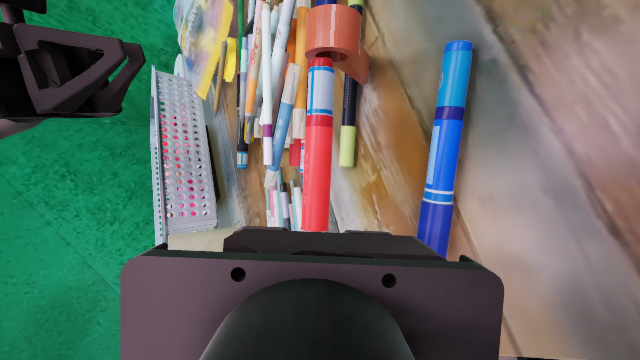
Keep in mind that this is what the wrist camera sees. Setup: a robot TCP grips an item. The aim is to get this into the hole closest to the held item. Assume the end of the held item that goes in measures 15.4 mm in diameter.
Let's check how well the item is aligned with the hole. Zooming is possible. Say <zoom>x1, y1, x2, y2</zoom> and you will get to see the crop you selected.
<zoom>240, 10, 400, 170</zoom>
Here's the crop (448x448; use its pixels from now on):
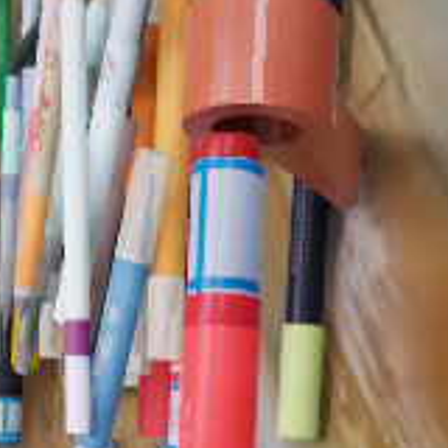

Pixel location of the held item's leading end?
(230, 142)

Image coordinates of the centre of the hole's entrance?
(256, 131)

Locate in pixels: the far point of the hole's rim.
(255, 145)

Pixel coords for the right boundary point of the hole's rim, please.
(303, 133)

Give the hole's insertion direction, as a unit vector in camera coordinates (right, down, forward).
[0.05, -0.99, -0.11]

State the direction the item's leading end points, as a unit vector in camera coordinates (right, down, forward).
[0.04, -1.00, -0.04]

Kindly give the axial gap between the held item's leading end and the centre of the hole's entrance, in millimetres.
4.3 mm

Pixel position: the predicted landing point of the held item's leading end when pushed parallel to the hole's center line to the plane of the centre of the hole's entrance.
(231, 121)

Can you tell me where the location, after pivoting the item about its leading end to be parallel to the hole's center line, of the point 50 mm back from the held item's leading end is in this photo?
(218, 380)

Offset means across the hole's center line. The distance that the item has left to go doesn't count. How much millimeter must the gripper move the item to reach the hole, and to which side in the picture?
5.6 mm to the right

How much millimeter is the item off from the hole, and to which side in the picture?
5.6 mm to the left

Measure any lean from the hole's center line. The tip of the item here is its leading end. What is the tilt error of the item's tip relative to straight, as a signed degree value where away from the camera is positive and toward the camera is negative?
+3.6°

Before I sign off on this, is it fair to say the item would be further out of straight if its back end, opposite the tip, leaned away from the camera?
No

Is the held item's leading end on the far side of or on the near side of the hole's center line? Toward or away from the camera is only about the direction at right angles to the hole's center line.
near side

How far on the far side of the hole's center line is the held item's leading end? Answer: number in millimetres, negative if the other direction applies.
-5.7
